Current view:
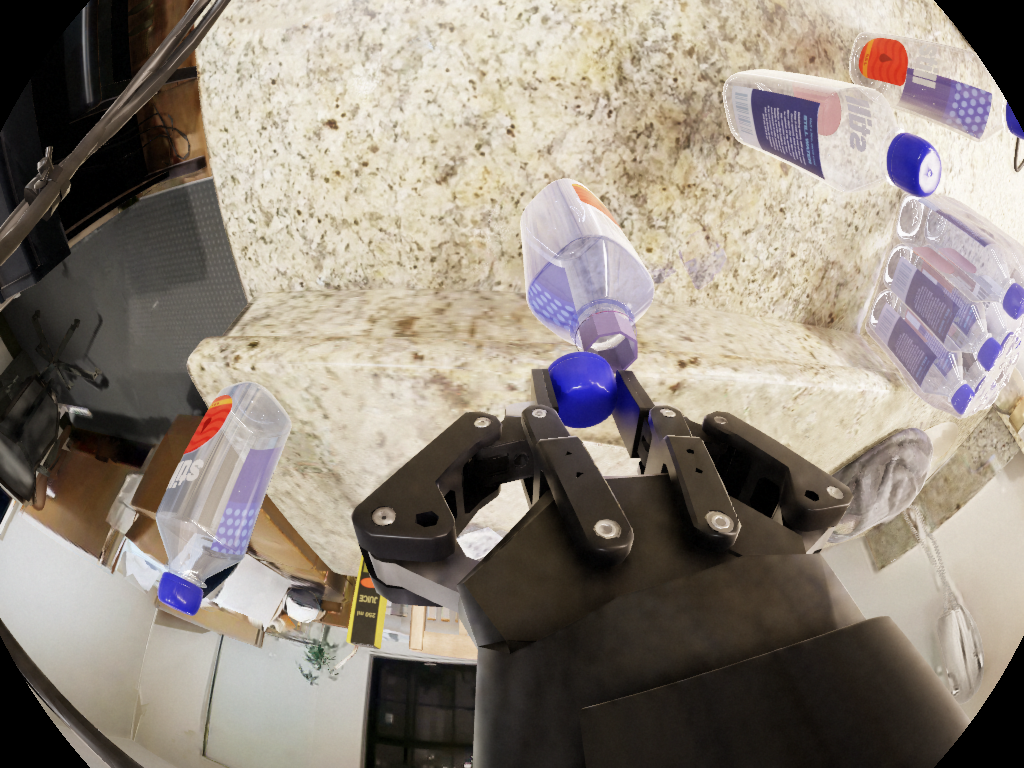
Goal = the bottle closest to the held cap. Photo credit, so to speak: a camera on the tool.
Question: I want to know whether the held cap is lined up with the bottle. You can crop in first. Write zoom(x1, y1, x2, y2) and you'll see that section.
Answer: zoom(430, 290, 660, 520)
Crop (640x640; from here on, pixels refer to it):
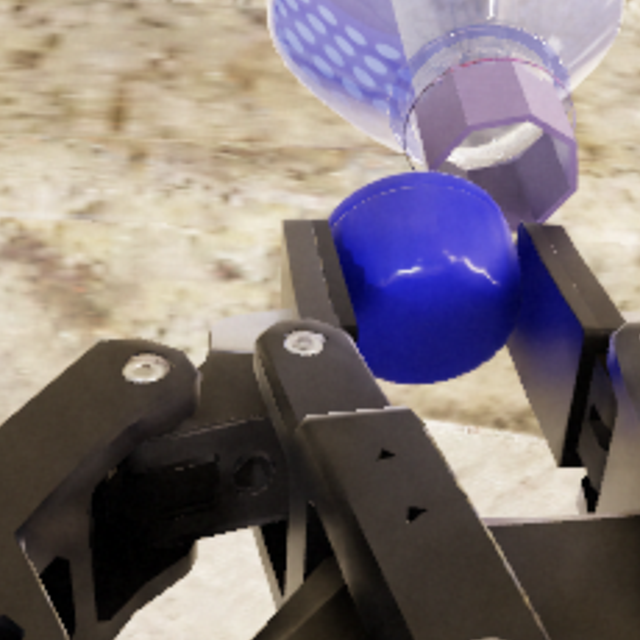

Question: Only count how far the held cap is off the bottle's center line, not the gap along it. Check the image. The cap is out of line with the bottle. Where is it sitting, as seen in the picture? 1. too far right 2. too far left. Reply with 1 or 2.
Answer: 2

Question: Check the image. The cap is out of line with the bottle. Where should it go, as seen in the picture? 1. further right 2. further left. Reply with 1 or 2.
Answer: 1

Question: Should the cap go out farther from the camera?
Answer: No

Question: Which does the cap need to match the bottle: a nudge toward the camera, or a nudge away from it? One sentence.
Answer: It needs a nudge toward the camera.
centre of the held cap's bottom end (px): (411, 240)
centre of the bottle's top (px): (504, 179)
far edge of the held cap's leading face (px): (429, 302)
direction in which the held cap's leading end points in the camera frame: [-0.01, -0.69, 0.72]
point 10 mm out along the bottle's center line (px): (517, 219)
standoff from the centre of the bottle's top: 4.9 mm
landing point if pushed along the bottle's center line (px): (407, 220)
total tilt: 0°
